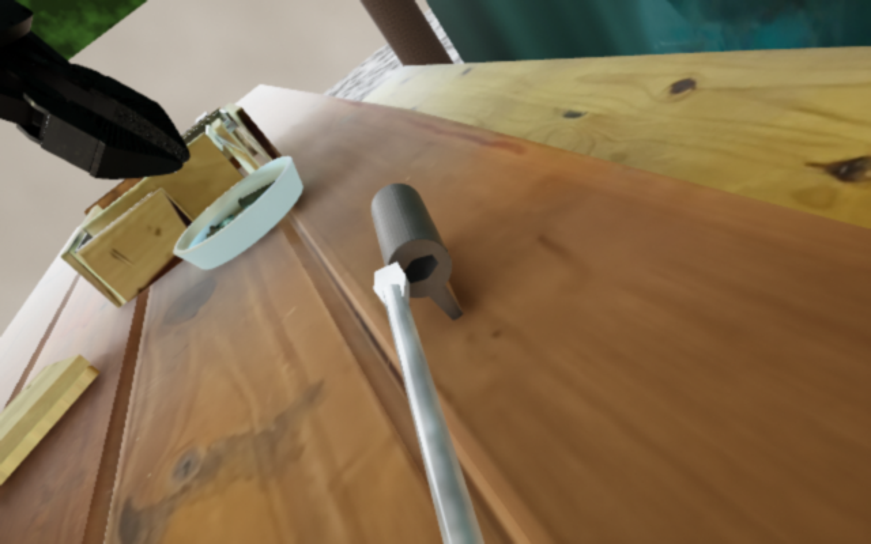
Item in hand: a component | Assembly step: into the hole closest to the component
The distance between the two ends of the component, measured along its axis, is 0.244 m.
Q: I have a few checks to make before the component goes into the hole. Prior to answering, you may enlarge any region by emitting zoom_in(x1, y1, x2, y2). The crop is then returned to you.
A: zoom_in(260, 180, 440, 360)
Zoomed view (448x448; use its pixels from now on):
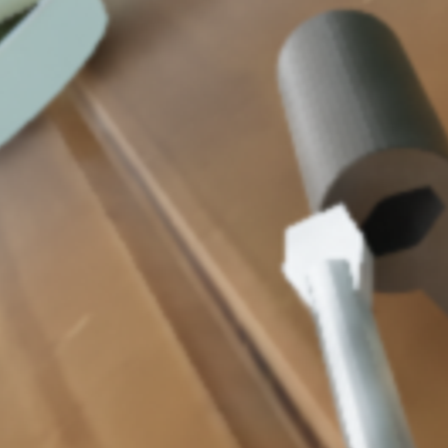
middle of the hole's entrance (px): (399, 222)
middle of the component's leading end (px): (315, 219)
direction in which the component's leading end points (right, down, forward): [-0.19, -0.42, 0.89]
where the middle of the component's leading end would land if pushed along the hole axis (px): (314, 213)

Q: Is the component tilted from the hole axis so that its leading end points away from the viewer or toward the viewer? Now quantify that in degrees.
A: toward, 0.3°

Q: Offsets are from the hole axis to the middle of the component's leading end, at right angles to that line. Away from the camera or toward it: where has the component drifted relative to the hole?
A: Toward it
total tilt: 0.6°
